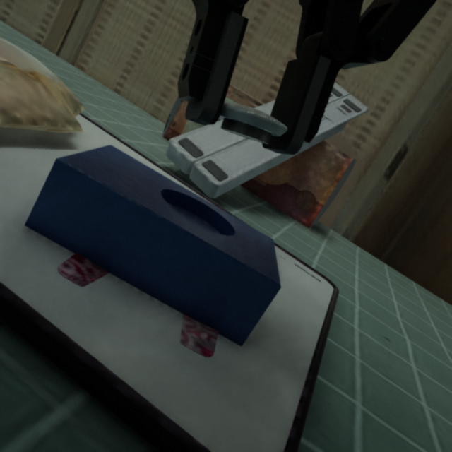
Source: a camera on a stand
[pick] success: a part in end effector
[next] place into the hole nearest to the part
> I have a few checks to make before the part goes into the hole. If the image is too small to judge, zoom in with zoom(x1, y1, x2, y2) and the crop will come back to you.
zoom(100, 70, 310, 280)
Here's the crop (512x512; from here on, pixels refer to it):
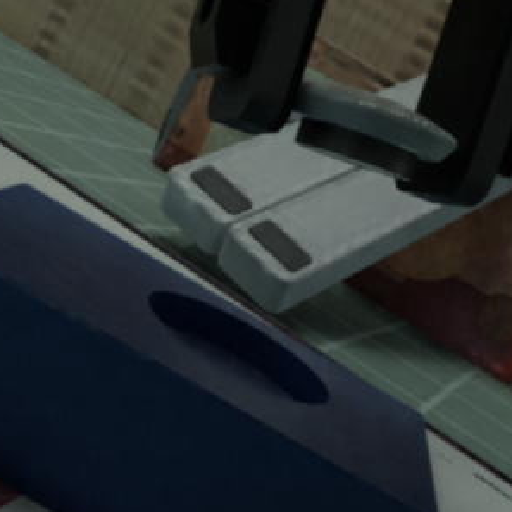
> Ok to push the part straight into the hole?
Not yet. Swing the part's top 12° right and 6° toward the camera, pivoting on its lower end. Then guide it straight in.
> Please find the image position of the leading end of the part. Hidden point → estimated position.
[352, 161]
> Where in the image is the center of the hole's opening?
[240, 346]
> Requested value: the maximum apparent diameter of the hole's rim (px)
207
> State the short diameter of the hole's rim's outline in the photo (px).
51
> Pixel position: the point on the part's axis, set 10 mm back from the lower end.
[372, 99]
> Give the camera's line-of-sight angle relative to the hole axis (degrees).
76
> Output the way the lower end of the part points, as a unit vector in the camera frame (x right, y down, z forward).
[-0.31, 0.94, 0.15]
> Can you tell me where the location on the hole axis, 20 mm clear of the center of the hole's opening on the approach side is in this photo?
[301, 241]
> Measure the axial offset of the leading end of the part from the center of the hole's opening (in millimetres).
34.8
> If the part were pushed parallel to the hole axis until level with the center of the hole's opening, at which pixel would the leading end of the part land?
[243, 347]
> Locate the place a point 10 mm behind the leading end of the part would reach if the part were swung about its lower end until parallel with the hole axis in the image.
[385, 104]
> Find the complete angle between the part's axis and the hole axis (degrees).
14
